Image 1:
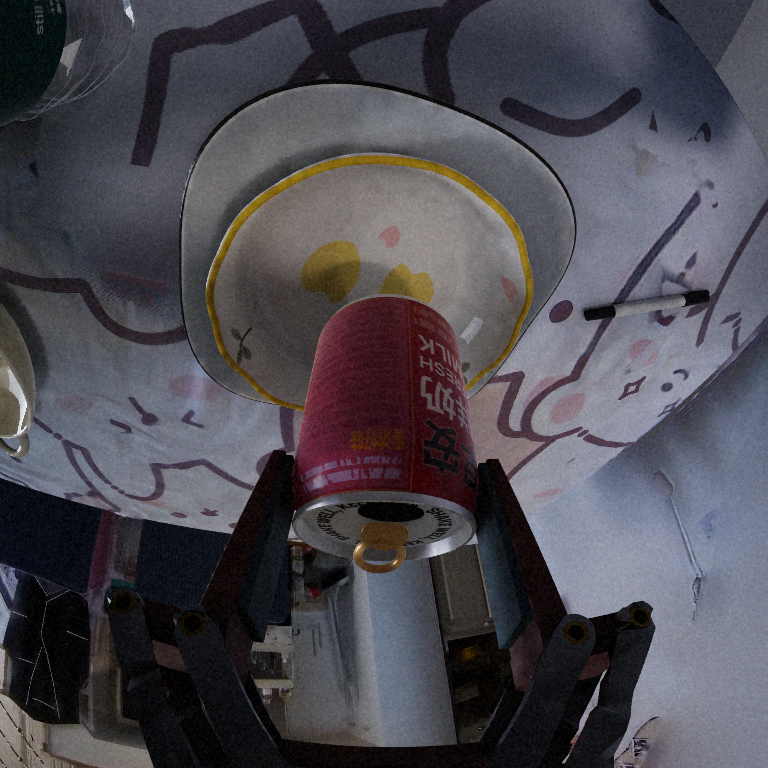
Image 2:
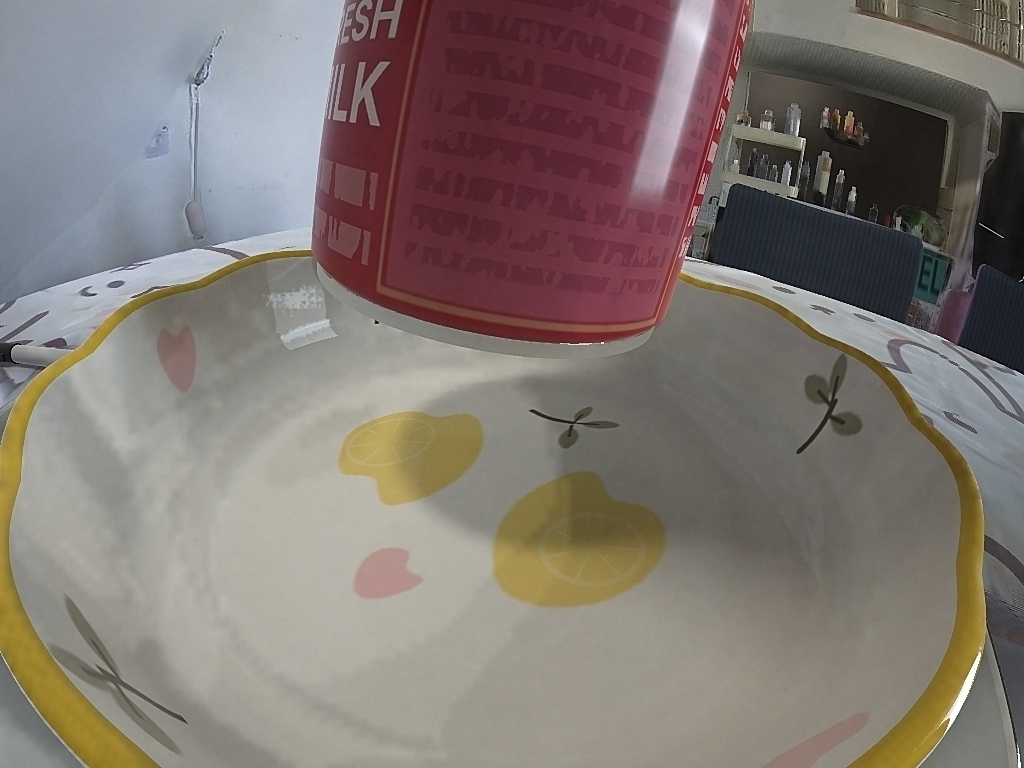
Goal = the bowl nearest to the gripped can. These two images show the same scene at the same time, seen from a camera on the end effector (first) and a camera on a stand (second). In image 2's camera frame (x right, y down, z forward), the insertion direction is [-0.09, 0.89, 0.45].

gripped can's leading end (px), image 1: x=387, y=349
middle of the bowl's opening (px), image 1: x=374, y=321
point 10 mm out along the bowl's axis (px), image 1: x=376, y=335
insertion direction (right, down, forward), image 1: [-0.10, -0.75, 0.65]
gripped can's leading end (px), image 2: x=489, y=277
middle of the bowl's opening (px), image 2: x=501, y=329
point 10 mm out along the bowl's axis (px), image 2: x=506, y=268
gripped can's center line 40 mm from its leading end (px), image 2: x=535, y=60
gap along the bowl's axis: 4.7 mm
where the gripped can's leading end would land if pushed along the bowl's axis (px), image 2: x=487, y=301
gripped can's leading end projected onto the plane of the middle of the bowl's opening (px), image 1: x=386, y=342
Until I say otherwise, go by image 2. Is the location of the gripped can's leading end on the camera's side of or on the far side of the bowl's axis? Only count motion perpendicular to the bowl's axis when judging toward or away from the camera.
far side
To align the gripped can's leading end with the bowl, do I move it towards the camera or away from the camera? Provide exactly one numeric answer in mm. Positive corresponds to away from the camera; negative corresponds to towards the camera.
-14.6
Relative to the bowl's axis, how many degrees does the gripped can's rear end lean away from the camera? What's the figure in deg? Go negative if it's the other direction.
-3
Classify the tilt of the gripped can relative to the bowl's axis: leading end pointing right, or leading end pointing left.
left
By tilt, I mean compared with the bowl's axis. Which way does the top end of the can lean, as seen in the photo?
Right
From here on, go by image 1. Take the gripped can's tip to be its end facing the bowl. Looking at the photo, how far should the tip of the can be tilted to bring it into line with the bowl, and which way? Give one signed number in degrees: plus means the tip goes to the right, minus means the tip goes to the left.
-7°
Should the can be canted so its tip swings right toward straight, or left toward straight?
Left
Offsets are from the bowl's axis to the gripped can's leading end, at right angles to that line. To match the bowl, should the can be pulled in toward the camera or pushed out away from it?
Pulled in
